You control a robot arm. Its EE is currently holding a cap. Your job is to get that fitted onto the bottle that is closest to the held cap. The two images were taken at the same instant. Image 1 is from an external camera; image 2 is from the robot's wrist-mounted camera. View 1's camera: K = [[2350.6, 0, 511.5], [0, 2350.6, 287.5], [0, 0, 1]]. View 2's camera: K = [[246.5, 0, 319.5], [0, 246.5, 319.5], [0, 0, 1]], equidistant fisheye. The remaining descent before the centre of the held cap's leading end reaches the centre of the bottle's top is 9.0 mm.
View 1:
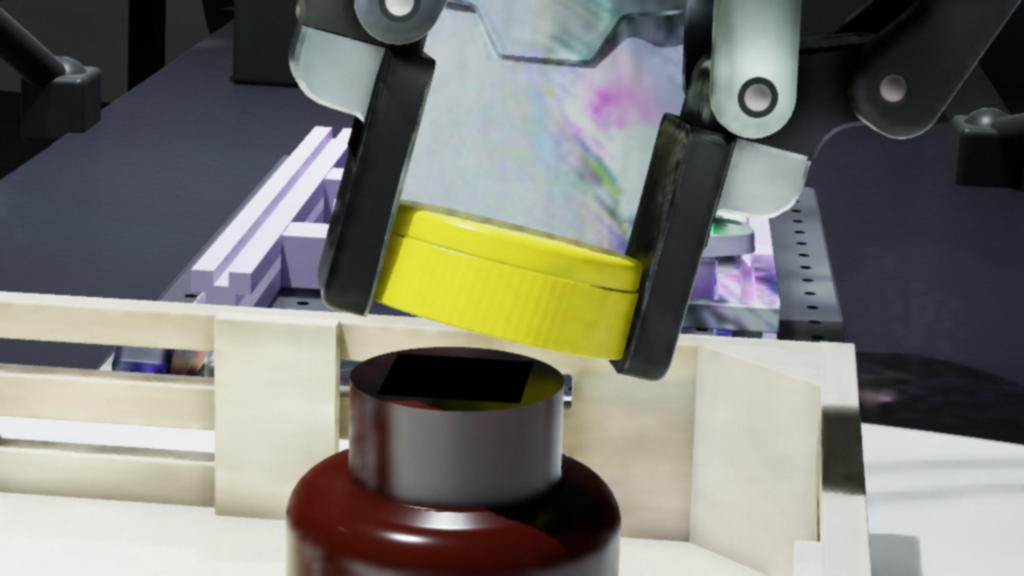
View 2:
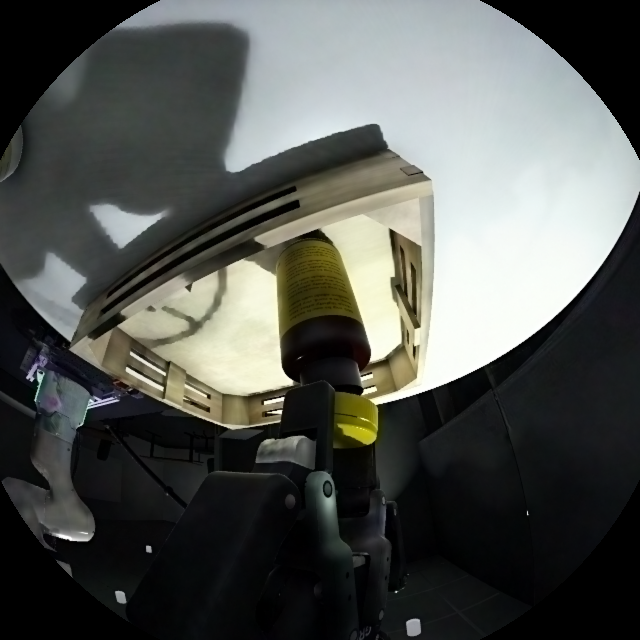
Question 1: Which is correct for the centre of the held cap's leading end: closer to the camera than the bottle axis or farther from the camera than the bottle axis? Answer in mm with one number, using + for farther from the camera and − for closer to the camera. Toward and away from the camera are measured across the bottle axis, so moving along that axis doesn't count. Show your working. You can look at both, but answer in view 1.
View 1: leading end at [491, 324], bottle at [457, 377]
View 2: leading end at [336, 410], bottle at [333, 396]
Let g be the gap along the axis, d the offset away from view 1's camera, and s the offset to the right in view 1
s ≈ 4.9 mm
In view 1 it looks 8.0 mm out along the axis: 0.95 g + 0.3 d = 8.0
In view 2 it looks 0.2 mm across the axis (right is positive): -0.94 d - 0.33 s = 0.2
Solving: g = 9.0 mm, d = -1.9 mm
Final answer: -1.9

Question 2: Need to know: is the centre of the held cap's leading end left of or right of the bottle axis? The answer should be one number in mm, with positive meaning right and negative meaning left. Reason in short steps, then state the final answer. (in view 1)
Leading end at [491, 324], bottle at [457, 377]
Gap along the axis ≈ 9.0 mm
Pushed straight on, it lands at [490, 382]
Its miss has a component of 33.2 px right
Scale that way ≈ 6.71 px/mm
Offset = 33.2 / 6.71 = 4.9 mm
Final answer: 4.9

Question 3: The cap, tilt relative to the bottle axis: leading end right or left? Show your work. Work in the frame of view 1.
Leading end at [491, 324]
10 mm back along its center line: [508, 259]
If it were straight, that would be at [493, 259]
The difference has a component of 14.9 px right
At about 6.81 px/mm, that's 14.9 / 6.81 = 2.2 mm
Its rear end leans asin(2.2 / 10) = 13° that way, so its leading end points left
Final answer: Left

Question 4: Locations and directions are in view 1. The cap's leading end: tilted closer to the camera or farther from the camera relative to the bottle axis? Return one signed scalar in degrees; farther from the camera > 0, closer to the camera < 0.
-11
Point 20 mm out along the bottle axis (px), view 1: [460, 247]
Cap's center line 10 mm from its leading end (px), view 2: [334, 429]
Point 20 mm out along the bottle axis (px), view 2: [340, 433]
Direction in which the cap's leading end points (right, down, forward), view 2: [0.12, -0.71, 0.69]
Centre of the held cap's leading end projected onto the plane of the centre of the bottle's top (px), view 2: [333, 393]

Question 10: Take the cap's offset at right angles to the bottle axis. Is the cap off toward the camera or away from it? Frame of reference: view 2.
toward

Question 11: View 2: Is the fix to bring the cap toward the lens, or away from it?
Away from the lens, 5.3 mm.
